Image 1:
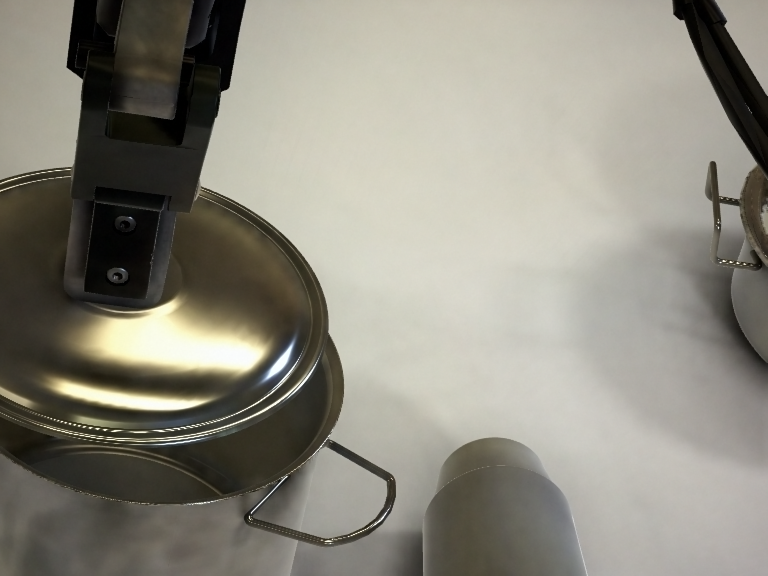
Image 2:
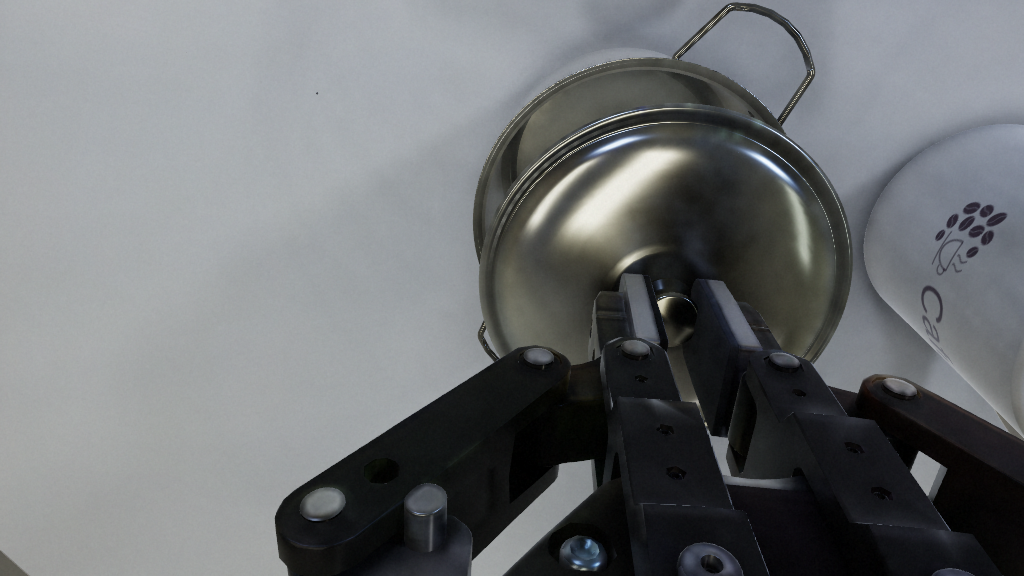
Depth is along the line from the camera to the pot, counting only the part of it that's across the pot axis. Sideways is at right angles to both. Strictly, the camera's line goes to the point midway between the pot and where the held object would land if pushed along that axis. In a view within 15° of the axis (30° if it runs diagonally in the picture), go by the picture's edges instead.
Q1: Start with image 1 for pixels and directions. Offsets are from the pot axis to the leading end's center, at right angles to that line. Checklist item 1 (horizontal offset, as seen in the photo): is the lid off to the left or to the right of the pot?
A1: Left

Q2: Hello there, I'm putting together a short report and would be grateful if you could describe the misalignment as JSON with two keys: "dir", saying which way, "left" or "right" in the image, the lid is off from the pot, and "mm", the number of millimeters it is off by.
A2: {"dir": "left", "mm": 8.4}

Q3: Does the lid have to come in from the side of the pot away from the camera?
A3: No

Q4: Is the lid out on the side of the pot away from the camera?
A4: No
